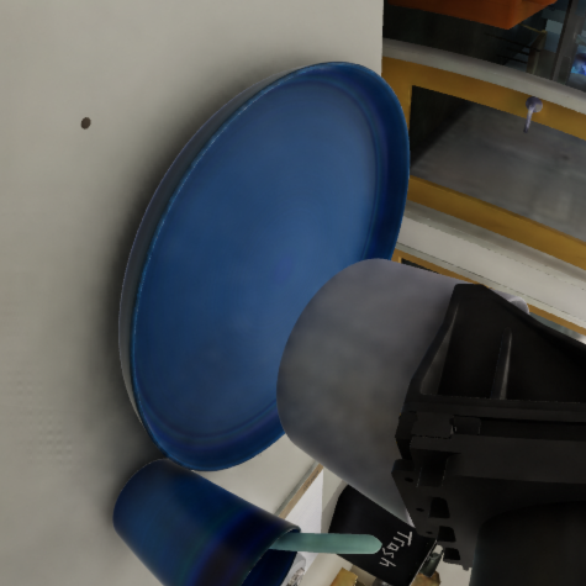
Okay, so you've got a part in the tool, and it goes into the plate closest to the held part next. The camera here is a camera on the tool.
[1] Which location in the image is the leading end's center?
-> (348, 356)

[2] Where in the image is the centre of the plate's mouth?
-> (307, 282)

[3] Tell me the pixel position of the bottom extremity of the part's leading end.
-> (310, 443)

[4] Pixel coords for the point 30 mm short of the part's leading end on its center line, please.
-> (392, 377)

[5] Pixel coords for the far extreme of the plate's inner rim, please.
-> (365, 317)

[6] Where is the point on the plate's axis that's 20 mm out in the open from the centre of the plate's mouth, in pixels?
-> (337, 295)

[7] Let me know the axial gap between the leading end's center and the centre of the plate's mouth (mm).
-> 38 mm

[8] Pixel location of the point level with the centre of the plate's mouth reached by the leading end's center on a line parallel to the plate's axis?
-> (293, 328)

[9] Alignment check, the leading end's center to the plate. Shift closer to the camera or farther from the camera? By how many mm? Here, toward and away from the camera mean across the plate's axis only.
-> Closer, 9 mm

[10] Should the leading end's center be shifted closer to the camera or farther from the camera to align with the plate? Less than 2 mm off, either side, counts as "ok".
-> Closer

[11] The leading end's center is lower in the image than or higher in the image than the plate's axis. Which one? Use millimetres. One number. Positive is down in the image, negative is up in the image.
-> 28

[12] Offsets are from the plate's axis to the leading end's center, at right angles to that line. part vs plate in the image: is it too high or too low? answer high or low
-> low

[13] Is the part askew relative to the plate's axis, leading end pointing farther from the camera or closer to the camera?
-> Farther

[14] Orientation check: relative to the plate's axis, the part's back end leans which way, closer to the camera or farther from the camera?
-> Closer

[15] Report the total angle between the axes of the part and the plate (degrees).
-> 14.7°
